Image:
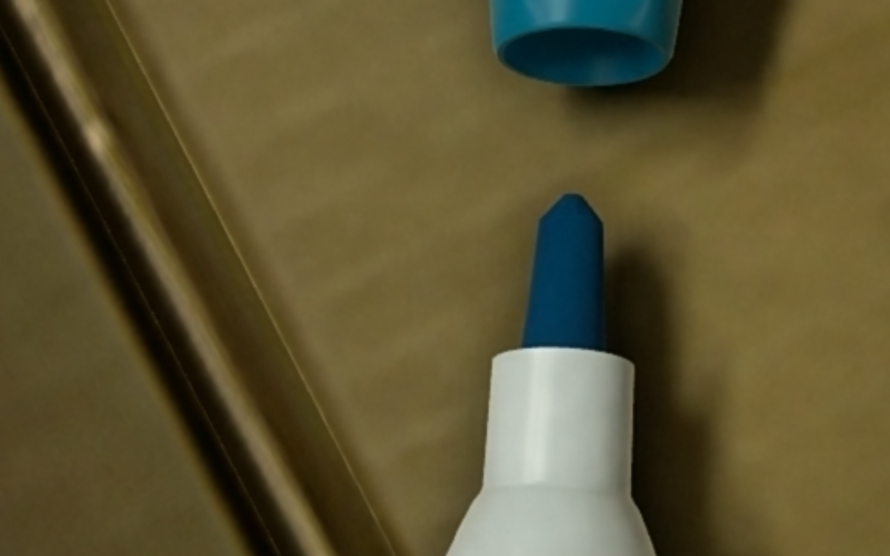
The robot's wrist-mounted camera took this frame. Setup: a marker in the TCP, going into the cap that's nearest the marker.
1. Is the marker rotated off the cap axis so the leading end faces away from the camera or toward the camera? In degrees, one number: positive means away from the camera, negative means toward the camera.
6
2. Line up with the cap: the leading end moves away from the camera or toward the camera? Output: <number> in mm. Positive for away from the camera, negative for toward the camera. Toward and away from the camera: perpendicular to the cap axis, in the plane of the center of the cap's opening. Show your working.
Leading end at [572, 197], cap at [582, 57]
Gap along the axis ≈ 8.9 mm
Pushed straight in, it lands at [578, 68]
Its miss has a component of 11.3 px away from the camera
Scale that way ≈ 4.9 px/mm
Offset = 11.3 / 4.9 = 2.3 mm
=> -2.3
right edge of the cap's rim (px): [663, 60]
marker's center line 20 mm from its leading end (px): [557, 477]
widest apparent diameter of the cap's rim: 159 px
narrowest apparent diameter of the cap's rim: 55 px
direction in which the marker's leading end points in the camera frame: [0.05, -1.00, 0.03]
